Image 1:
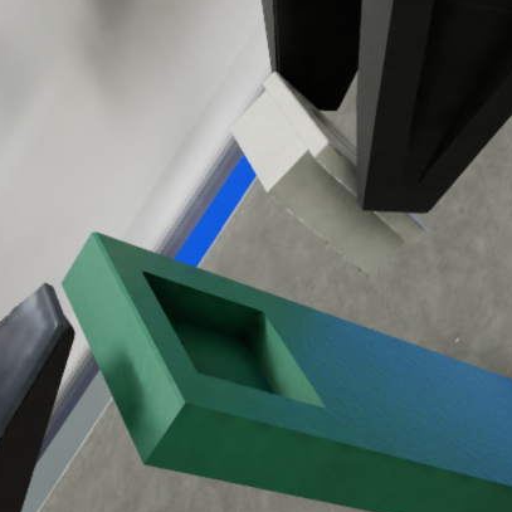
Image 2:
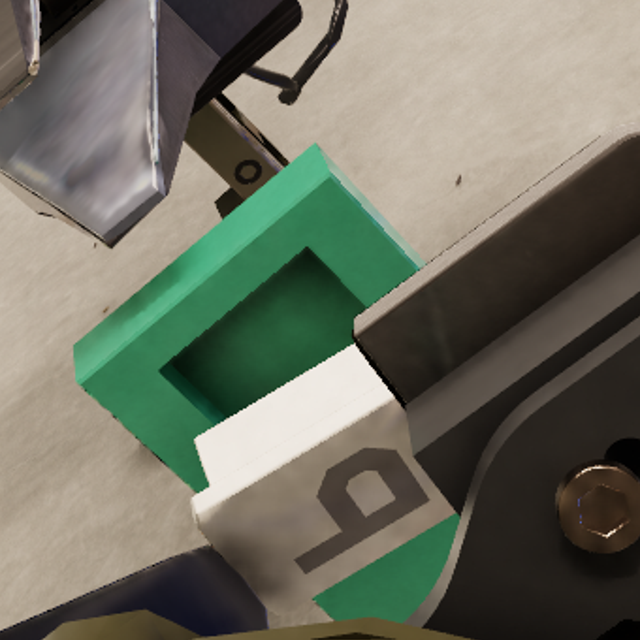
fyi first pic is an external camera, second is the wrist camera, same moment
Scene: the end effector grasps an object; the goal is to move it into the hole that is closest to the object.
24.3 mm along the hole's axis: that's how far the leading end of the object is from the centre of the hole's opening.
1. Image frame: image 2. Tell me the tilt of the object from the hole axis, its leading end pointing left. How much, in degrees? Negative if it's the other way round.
4
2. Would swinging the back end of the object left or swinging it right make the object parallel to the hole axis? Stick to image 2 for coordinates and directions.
Left
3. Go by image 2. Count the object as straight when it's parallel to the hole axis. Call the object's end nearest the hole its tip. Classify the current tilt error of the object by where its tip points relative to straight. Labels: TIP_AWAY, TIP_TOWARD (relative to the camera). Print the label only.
TIP_TOWARD
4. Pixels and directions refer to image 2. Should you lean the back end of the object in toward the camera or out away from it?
toward
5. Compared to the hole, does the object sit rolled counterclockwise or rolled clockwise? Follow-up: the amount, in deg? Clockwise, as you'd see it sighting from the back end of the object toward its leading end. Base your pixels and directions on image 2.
10° clockwise
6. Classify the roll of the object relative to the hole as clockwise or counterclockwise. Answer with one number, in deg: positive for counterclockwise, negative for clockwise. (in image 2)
-10
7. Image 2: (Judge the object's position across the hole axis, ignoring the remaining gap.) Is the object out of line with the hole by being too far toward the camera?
Yes
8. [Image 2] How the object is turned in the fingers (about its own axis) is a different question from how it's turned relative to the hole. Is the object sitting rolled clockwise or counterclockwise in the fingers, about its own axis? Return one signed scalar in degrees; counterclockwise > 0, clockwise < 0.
-7
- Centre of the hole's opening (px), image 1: [233, 339]
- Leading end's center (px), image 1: [297, 202]
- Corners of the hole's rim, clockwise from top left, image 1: [141, 270], [262, 311], [326, 408], [197, 372]
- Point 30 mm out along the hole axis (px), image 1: [339, 182]
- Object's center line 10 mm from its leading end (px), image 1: [344, 153]
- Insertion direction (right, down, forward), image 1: [-0.55, 0.77, 0.33]
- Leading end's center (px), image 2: [317, 442]
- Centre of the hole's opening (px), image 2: [291, 368]
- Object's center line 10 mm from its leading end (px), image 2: [342, 500]
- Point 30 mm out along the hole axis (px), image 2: [333, 493]
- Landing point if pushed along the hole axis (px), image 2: [284, 346]
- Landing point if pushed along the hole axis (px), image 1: [213, 328]
